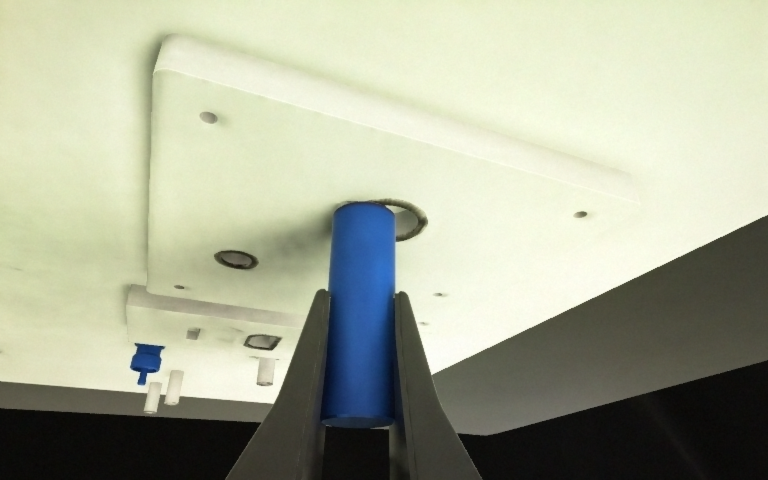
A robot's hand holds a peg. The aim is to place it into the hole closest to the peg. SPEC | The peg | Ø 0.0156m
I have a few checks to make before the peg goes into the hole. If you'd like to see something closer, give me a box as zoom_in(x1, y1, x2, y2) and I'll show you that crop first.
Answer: zoom_in(200, 130, 510, 440)
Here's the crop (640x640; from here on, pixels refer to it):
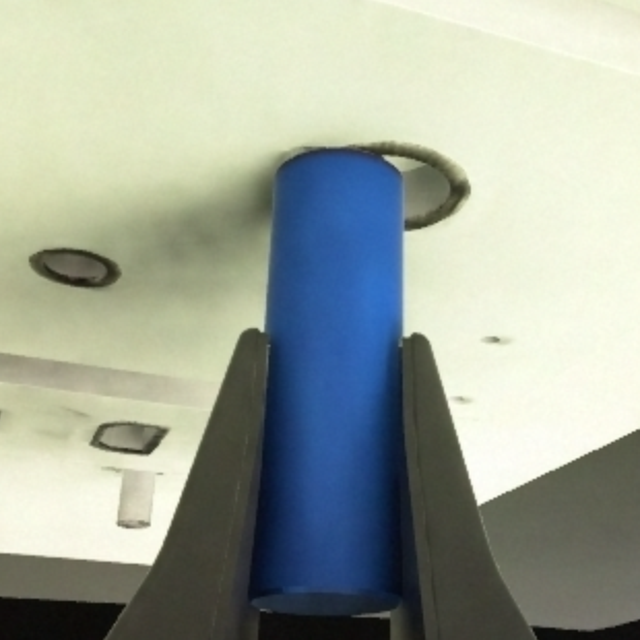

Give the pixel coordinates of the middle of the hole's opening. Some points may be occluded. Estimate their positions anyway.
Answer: (381, 192)

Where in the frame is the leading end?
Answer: (339, 179)

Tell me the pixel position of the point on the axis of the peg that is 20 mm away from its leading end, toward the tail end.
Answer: (334, 332)

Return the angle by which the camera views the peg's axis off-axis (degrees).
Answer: 59.3°

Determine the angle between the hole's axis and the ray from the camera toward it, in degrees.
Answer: 59.7°

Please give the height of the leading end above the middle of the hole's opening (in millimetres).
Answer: 0.8 mm

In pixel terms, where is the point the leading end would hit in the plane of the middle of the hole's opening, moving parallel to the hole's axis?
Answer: (339, 173)

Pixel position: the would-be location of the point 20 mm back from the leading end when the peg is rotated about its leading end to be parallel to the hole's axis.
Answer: (334, 332)

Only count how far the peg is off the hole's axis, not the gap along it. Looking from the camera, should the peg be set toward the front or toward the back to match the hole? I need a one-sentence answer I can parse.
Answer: It should be set toward the back.

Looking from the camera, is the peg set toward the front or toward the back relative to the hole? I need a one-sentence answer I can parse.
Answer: It is set toward the front.

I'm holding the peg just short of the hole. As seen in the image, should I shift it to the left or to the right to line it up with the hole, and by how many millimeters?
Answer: To the right, 5.3 mm

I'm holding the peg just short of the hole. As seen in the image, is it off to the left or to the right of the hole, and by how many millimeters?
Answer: To the left, 5.3 mm
